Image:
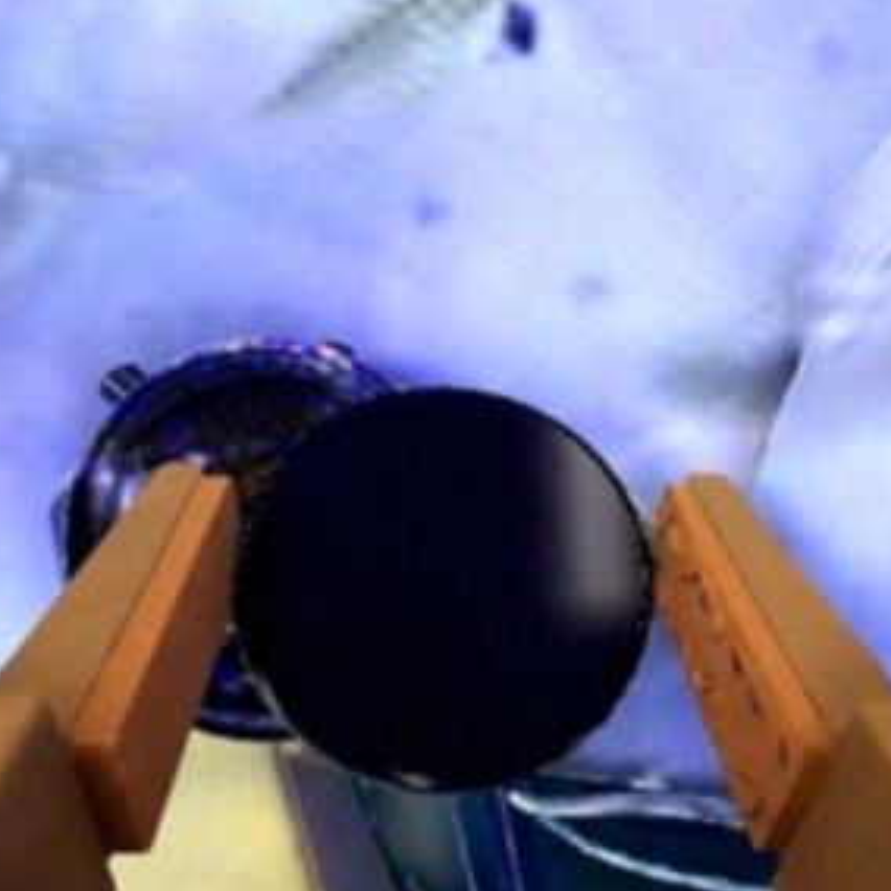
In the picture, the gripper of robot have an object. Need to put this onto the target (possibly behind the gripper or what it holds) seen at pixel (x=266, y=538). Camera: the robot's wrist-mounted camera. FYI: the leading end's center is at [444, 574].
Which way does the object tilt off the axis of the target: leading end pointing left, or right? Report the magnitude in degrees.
Left, 3°

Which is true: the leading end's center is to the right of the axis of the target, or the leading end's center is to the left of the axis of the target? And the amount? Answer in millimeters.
Right, 21.6 mm

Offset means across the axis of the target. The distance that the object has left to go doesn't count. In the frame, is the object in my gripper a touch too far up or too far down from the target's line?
down

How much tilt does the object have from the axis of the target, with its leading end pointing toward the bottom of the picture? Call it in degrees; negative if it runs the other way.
+21

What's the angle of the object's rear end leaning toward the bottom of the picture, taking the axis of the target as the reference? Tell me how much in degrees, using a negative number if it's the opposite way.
-21

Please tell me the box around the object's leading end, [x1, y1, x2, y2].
[234, 397, 650, 793]

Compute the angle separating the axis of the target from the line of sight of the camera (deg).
14°

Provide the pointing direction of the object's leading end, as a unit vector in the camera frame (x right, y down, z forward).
[-0.05, 0.38, 0.92]

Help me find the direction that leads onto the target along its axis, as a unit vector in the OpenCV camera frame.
[0.00, 0.02, 1.00]

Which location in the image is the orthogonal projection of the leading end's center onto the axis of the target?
[243, 538]

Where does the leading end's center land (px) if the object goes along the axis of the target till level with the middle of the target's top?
[445, 570]
